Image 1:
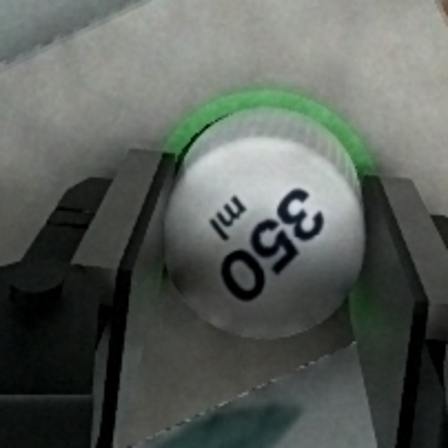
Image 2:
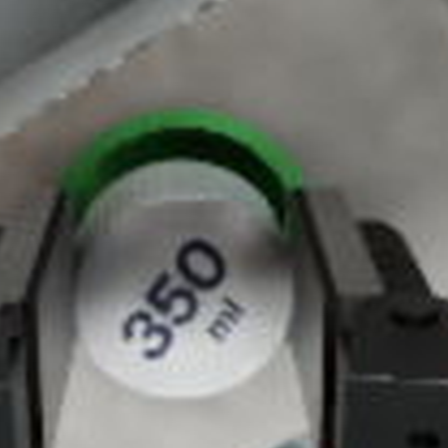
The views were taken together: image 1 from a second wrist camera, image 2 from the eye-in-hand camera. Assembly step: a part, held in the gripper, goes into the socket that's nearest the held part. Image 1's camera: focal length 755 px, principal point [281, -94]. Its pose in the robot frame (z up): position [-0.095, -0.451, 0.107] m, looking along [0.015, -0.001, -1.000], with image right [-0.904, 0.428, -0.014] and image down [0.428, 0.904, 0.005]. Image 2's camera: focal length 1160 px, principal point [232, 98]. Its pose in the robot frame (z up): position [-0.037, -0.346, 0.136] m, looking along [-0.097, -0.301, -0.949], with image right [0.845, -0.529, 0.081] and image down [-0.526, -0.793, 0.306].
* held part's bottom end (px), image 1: [267, 197]
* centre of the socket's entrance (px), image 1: [264, 207]
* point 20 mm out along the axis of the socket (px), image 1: [258, 266]
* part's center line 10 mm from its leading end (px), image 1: [264, 226]
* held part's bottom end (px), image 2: [179, 257]
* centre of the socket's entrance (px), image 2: [181, 234]
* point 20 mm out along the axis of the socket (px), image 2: [187, 300]
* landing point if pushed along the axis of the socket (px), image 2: [178, 250]
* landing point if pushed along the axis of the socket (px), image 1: [268, 192]

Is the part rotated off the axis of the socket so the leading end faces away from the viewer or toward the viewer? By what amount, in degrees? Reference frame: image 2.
2 degrees away

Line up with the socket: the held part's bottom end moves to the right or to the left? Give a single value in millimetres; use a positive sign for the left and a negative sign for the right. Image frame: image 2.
-1

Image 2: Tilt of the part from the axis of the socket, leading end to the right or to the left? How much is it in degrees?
1 degree left

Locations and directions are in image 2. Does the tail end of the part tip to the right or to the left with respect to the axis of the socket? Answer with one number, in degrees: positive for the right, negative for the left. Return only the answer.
+1

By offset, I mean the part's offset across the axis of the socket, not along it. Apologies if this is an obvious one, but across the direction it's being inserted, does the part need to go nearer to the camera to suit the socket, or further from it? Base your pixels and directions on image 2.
nearer
